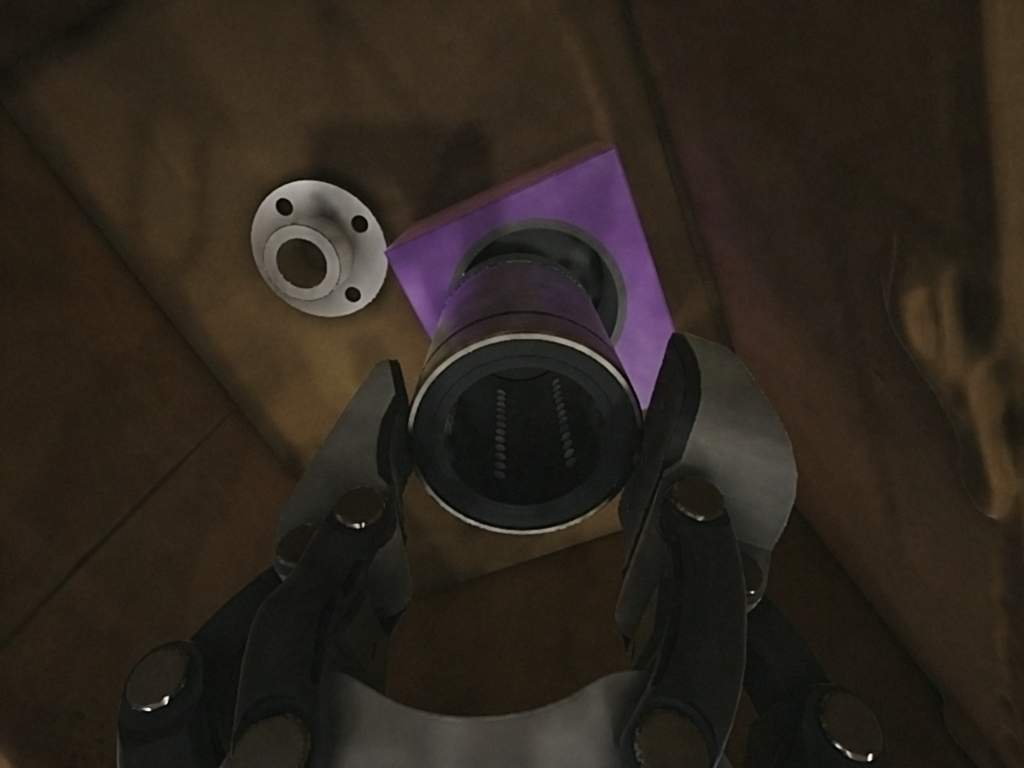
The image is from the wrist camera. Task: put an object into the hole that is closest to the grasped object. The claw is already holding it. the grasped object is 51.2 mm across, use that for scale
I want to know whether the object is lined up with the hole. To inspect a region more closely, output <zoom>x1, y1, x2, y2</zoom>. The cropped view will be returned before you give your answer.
<zoom>380, 190, 720, 530</zoom>
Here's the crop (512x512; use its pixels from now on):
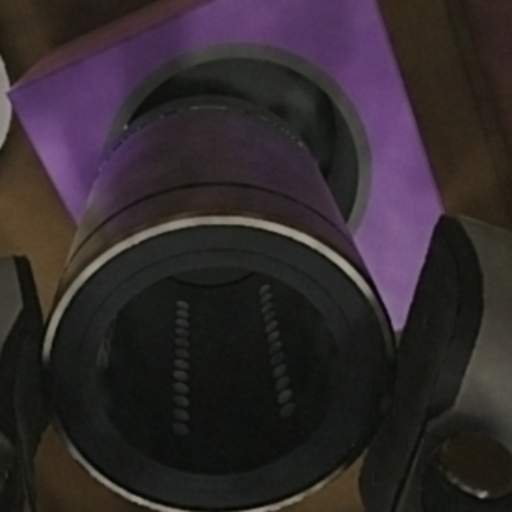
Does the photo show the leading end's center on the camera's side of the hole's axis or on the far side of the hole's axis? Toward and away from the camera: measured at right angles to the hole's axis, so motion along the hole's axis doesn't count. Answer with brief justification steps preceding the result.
Leading end at (208,210), hole at (236,182)
Gap along the axis ≈ 2.2 mm
Pushed straight in, it lands at (208,207)
Its miss has a component of 22.8 px away from the camera
Scale that way ≈ 4.29 px/mm
Offset = 22.8 / 4.29 = 5.3 mm
Answer: Far side
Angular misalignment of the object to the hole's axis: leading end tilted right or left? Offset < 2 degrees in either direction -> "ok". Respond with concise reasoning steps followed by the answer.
Leading end at (208,210)
50 mm back along its center line: (214,315)
If it were straight, that would be at (210,315)
The difference has a component of 4.1 px right
At about 6.07 px/mm, that's 4.1 / 6.07 = 0.7 mm
Its tail end leans asin(0.7 / 50) = 1° that way, so its leading end points left
Answer: ok
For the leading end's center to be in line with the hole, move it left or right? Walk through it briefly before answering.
Leading end at (208,210), hole at (236,182)
Gap along the axis ≈ 2.2 mm
Pushed straight in, it lands at (208,207)
Its miss has a component of 29.5 px left
Scale that way ≈ 4.51 px/mm
Offset = 29.5 / 4.51 = 6.5 mm
Answer: Right
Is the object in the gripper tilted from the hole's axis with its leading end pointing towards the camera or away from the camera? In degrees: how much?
0 degrees
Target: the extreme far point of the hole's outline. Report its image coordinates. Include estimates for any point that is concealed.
(242,292)
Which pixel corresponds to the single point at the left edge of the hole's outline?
(114,191)
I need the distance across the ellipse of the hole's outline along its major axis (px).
245 px
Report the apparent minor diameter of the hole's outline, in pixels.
233 px
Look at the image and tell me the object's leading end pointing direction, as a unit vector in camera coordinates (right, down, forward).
[-0.01, -0.44, 0.90]
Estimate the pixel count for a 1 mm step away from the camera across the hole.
4.4
